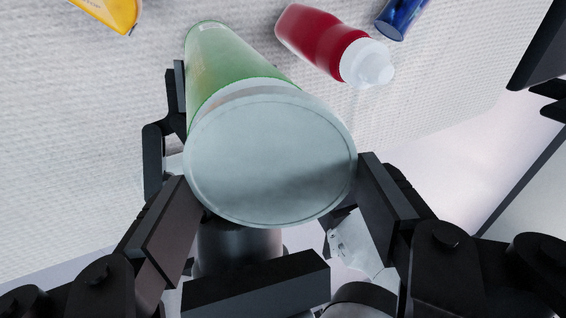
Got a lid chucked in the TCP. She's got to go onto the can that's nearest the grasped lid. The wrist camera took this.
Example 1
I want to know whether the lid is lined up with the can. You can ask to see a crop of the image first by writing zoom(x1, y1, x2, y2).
zoom(120, 0, 430, 310)
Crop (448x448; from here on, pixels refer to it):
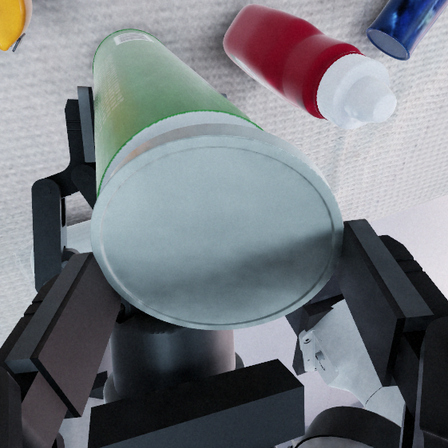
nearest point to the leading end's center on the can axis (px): [217, 241]
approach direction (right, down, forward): [-0.35, -0.58, 0.74]
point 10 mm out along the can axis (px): [209, 224]
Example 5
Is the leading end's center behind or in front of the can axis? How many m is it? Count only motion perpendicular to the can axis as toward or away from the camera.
in front, 0.0010 m
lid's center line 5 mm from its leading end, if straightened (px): [224, 248]
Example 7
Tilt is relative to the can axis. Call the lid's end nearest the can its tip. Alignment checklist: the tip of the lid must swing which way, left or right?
left
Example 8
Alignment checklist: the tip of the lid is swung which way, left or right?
right
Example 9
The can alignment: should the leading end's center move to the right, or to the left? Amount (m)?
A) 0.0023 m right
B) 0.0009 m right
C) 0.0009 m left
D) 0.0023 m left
C
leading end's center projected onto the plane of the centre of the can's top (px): [202, 204]
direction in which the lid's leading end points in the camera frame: [-0.03, -0.61, 0.80]
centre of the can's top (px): [200, 207]
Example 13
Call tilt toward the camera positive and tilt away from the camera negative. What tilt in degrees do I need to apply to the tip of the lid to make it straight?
+7°
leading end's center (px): [219, 237]
